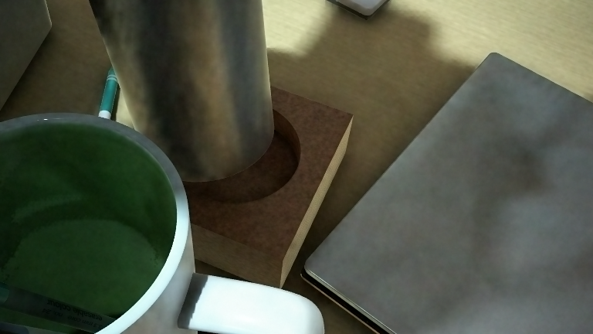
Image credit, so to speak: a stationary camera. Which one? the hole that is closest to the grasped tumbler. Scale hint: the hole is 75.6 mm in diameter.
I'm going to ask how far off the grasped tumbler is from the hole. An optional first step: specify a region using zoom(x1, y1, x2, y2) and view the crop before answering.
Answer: zoom(50, 0, 340, 290)
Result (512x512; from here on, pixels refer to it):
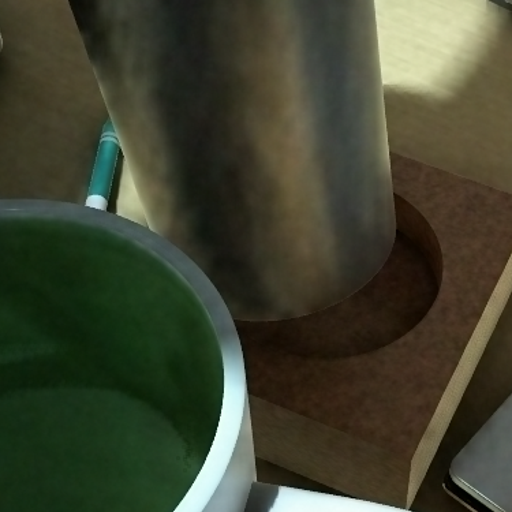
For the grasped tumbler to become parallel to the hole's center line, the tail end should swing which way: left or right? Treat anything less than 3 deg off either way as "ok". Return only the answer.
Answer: right
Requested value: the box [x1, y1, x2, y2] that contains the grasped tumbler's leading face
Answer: [164, 169, 394, 324]
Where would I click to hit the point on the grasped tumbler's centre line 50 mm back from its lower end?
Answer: (251, 108)
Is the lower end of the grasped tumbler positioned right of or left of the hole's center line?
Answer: left
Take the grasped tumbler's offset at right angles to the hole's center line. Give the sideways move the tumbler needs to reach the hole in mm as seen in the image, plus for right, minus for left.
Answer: +14.3 mm
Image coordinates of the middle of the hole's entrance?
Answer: (326, 261)
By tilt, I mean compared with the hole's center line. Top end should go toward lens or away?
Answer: toward
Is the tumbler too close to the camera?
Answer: Yes.
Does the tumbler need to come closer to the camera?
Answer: No.
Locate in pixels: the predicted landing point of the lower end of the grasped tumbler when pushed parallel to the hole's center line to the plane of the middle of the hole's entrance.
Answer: (282, 267)
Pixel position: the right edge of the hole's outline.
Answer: (442, 257)
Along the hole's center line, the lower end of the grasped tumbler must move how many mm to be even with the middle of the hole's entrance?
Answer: 13.1 mm
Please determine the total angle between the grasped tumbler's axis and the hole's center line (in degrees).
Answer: 12 deg
